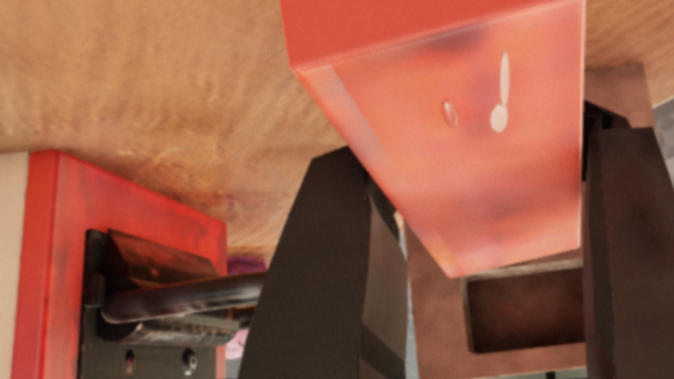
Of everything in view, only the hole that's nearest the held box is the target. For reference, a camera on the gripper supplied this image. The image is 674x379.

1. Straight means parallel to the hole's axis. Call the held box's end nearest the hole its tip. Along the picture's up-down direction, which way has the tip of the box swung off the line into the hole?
Downward
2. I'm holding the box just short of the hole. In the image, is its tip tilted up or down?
Down
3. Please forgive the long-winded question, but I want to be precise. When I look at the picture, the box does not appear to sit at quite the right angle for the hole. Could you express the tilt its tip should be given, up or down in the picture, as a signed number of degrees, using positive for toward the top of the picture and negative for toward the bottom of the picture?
+5°
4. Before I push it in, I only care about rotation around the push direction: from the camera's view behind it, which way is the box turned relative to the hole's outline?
Counterclockwise
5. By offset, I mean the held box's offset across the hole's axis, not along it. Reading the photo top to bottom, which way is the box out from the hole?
Toward the top
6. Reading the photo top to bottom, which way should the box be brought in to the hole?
Toward the bottom
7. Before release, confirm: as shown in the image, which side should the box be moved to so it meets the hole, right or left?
Right
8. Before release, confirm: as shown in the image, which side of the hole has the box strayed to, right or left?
Left
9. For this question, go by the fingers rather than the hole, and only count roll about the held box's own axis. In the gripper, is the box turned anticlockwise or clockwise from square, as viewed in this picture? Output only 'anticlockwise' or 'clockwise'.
anticlockwise
